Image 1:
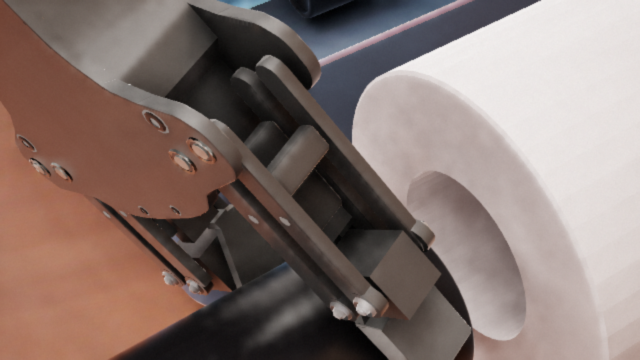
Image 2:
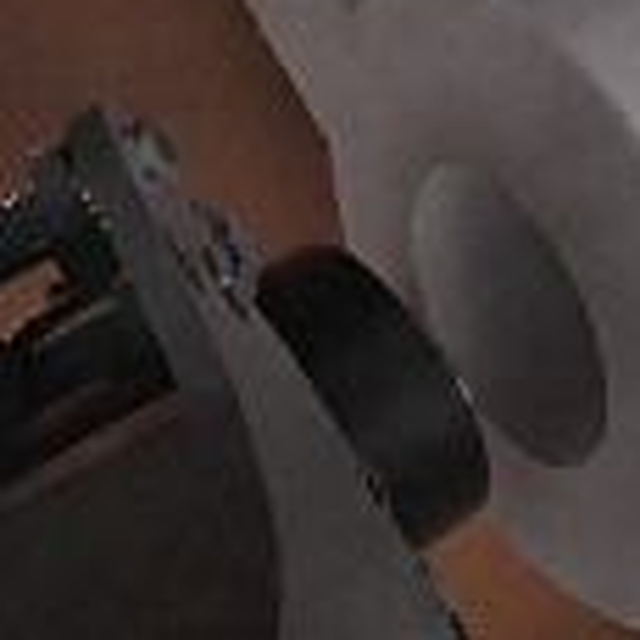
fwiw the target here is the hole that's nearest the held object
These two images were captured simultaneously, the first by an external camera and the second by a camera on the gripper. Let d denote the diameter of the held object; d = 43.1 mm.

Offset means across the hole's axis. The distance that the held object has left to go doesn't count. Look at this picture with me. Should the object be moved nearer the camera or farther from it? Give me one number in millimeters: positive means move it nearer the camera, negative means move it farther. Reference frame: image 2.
+2.9 mm
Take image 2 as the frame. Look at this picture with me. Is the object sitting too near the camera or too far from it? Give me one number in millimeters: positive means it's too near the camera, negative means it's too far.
-2.9 mm
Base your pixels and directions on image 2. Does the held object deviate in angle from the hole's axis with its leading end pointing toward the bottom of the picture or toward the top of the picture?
up
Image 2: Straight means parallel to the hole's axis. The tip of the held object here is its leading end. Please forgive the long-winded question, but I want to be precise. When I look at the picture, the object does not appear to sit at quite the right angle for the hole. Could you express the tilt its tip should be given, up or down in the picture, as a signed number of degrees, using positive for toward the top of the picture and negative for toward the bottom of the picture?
-7°
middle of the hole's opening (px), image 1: (463, 256)
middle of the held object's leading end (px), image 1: (408, 301)
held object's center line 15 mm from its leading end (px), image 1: (358, 330)
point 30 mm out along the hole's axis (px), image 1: (357, 314)
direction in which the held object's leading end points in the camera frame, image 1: [0.79, -0.38, 0.49]
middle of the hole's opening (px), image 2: (501, 321)
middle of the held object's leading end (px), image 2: (385, 379)
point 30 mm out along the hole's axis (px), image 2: (308, 414)
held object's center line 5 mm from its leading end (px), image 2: (355, 399)
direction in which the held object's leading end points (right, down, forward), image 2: [0.80, -0.52, 0.30]
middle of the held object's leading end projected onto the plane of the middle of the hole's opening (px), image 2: (494, 327)
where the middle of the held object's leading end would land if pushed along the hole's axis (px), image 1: (469, 267)
